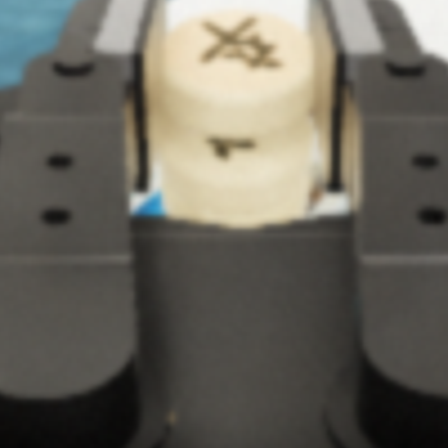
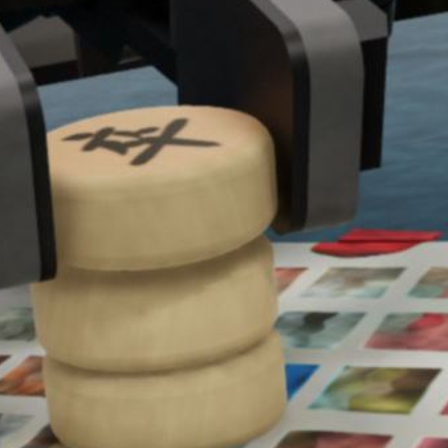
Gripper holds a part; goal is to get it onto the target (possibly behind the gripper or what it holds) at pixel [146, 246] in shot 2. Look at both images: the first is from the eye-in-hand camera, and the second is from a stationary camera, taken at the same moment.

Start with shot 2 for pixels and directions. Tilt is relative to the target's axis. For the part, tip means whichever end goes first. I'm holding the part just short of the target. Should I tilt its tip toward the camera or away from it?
Toward the camera.
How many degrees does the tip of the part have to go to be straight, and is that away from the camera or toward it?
6°, toward the camera
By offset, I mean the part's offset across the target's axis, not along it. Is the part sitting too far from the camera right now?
No
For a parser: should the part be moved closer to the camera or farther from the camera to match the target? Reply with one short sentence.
It should be moved farther from the camera.
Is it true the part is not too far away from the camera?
Yes
